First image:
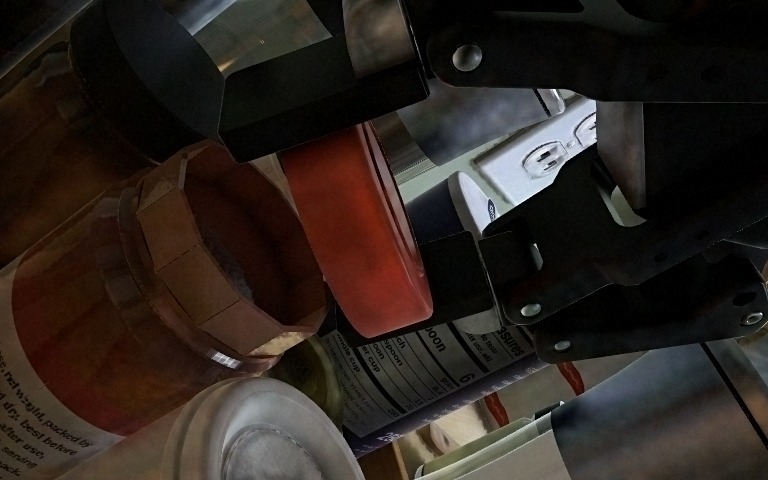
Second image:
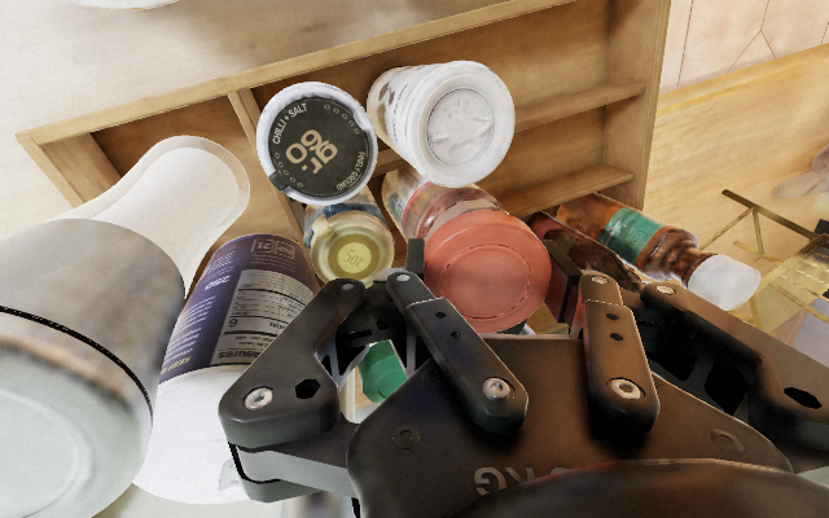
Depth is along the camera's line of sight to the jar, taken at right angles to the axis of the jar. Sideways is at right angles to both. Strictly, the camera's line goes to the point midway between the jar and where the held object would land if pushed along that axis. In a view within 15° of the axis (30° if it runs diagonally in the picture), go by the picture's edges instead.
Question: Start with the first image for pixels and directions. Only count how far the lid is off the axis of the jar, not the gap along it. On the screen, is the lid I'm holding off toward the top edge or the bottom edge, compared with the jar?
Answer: bottom
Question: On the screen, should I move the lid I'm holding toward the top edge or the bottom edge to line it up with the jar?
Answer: top
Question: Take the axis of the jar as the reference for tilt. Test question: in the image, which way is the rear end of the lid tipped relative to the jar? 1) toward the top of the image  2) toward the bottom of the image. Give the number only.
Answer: 2
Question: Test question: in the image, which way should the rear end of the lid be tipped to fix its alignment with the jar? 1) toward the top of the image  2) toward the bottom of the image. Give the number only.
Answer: 1
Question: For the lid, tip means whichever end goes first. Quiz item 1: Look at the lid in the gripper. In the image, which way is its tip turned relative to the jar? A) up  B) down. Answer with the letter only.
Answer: A
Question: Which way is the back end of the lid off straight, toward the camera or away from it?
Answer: Away from the camera, by 9°.
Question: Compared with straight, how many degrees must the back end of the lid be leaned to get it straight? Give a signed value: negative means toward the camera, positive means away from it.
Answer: -9°
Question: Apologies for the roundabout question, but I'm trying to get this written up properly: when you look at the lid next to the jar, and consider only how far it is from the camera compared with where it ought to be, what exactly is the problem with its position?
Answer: It's too far from the camera
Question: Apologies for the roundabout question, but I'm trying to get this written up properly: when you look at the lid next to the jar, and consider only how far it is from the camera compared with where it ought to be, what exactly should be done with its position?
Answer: Move it closer to the camera
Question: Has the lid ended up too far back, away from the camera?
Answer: Yes
